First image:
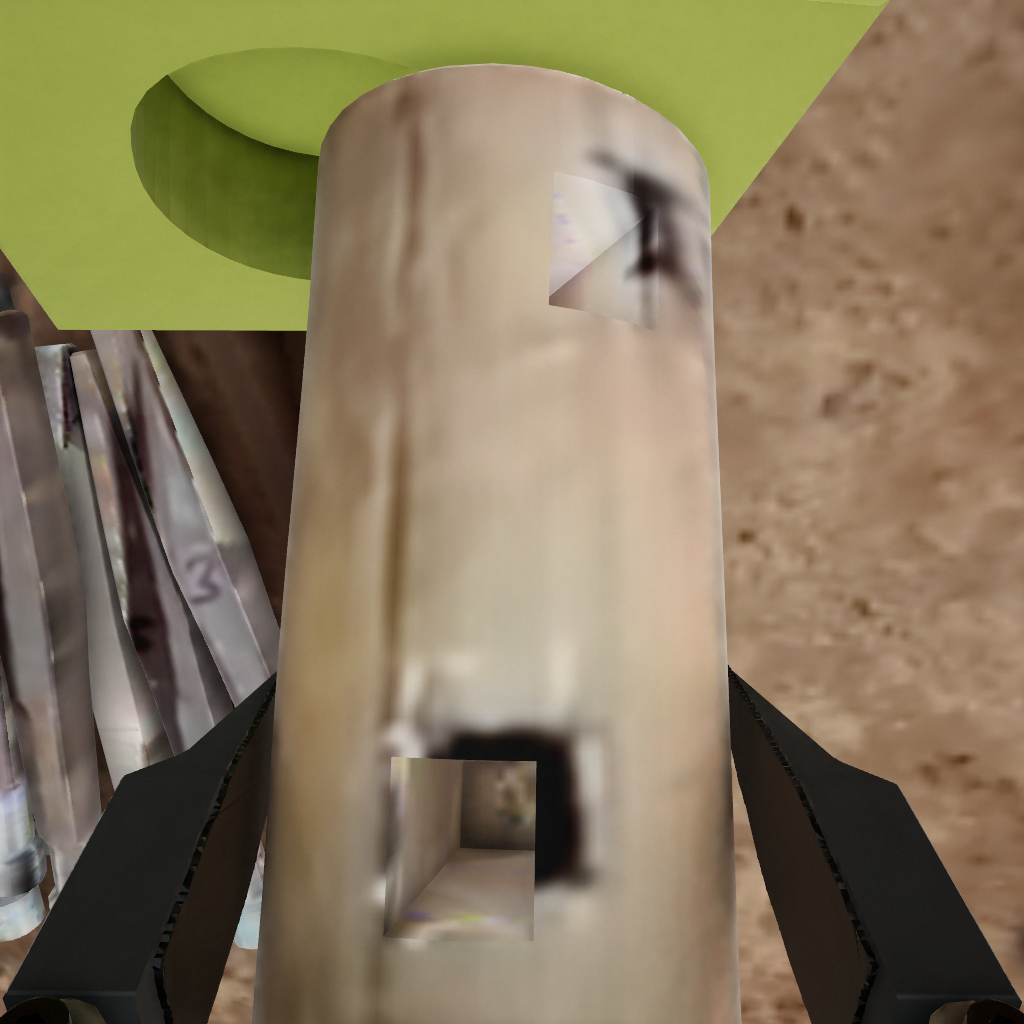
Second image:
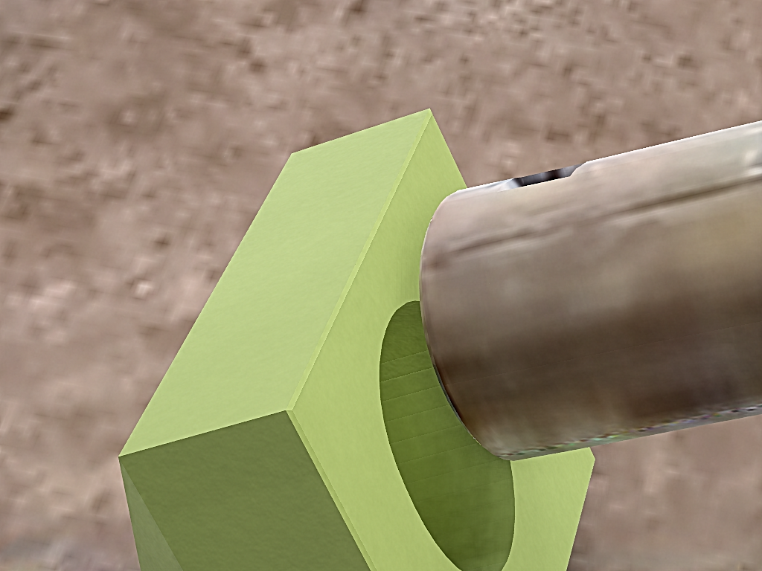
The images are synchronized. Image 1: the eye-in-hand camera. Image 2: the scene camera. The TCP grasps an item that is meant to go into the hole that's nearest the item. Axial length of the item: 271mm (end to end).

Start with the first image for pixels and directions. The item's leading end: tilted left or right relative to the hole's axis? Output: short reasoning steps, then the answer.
Leading end at (507, 193)
50 mm back along its center line: (500, 486)
If it were straight, that would be at (534, 484)
The difference has a component of 33.5 px left
At about 6.5 px/mm, that's 33.5 / 6.5 = 5.2 mm
Its back end leans asin(5.2 / 50) = 6° that way, so its leading end points right
Answer: right
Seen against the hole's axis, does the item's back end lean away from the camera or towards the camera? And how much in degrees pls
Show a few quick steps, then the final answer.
If it were straight, the item would be seen about 57° from end-on
It's seen about 58° from end-on
Its back end leans 58 - 57 = 1° away from the camera, so its leading end points towards the camera
Answer: 1 deg away
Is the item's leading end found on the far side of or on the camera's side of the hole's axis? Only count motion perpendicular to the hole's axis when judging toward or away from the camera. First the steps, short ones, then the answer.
The first image: leading end at (507, 193), hole at (329, 189)
The second image: leading end at (482, 328), hole at (450, 441)
Let g be the gap along the axis, d the offset away from the first image's camera, and s the offset to the right in the first image
s ≈ 29.8 mm
In the first image it looks -0.1 mm out along the axis: 0.84 g + 0.55 d - 0.06 s = -0.1
In the second image it looks -23.2 mm across the axis (down is positive): 0.81 d - 0.58 s = -23.2
Solving: g = 6.8 mm, d = -7.3 mm
Answer: camera's side
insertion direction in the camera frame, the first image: [-0.08, -0.97, 0.22]
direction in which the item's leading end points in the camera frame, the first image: [0.02, -0.98, 0.21]
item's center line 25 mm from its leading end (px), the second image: (580, 308)
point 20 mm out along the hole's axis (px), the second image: (531, 419)
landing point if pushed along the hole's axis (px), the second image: (456, 335)
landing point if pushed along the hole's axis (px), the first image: (503, 157)
